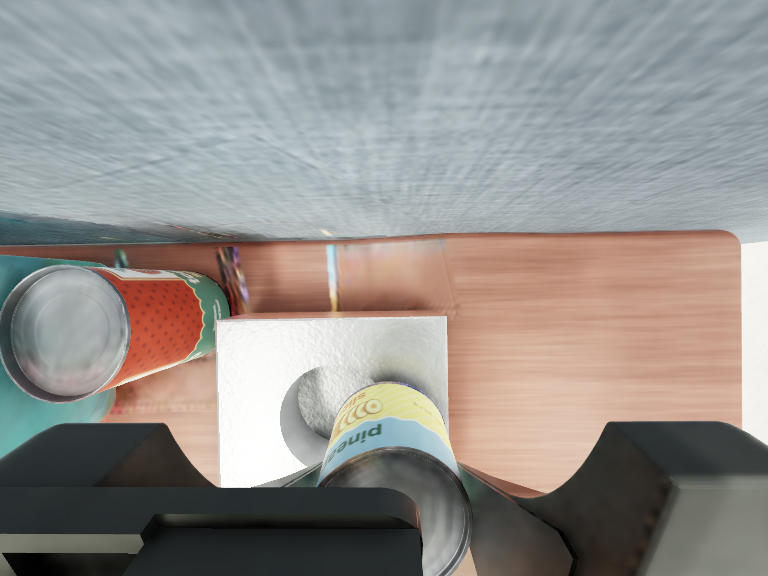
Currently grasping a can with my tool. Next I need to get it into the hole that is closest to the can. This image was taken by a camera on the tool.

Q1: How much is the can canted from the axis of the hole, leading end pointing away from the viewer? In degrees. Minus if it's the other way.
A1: -7
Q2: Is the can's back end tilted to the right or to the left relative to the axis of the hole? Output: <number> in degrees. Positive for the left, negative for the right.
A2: -2
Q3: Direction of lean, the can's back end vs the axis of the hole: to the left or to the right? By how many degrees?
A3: Right, 2 degrees
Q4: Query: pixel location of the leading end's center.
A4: (389, 434)
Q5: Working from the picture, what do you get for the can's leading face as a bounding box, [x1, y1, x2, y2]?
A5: [333, 381, 445, 484]
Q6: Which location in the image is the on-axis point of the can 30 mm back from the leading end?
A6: (389, 475)
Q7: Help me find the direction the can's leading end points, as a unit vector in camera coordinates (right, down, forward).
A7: [0.02, -0.14, 0.99]
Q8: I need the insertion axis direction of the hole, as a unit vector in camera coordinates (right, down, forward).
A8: [0.03, -0.01, 1.00]
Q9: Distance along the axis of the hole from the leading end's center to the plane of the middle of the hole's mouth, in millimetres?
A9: 5.1 mm
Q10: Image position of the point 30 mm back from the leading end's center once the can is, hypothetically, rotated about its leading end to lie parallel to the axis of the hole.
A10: (388, 468)
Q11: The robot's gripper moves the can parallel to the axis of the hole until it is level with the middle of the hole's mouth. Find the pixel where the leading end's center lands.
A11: (389, 429)
